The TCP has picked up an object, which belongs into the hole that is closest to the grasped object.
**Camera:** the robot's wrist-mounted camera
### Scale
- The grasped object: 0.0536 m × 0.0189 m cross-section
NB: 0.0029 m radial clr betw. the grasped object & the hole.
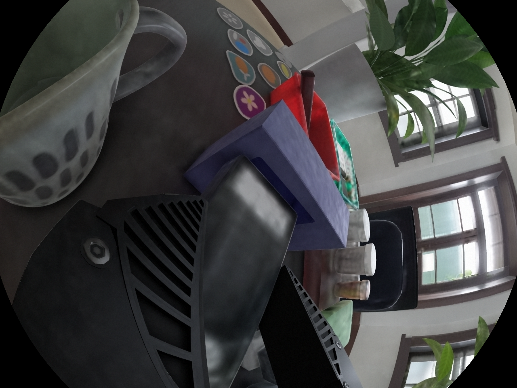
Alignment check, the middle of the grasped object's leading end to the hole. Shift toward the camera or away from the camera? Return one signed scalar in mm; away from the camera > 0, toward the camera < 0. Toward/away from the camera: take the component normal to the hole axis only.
+4
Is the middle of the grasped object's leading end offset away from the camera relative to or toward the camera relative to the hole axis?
Toward
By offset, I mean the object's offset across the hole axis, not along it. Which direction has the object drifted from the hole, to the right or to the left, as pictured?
It has drifted to the left.
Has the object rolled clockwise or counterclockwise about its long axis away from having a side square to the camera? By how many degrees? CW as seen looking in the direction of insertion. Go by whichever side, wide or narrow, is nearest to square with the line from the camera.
Clockwise, 34°
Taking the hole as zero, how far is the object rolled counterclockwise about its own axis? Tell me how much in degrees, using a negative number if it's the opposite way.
+1
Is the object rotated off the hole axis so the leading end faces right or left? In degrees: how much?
0°
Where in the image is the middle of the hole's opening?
(277,196)
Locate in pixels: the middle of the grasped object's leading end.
(263,189)
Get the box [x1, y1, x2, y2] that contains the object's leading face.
[227, 154, 295, 216]
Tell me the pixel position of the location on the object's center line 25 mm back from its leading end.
(247,222)
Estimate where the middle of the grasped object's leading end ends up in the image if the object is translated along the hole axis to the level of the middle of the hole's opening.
(264,187)
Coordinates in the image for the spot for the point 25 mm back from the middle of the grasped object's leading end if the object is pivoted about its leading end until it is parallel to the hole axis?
(247,222)
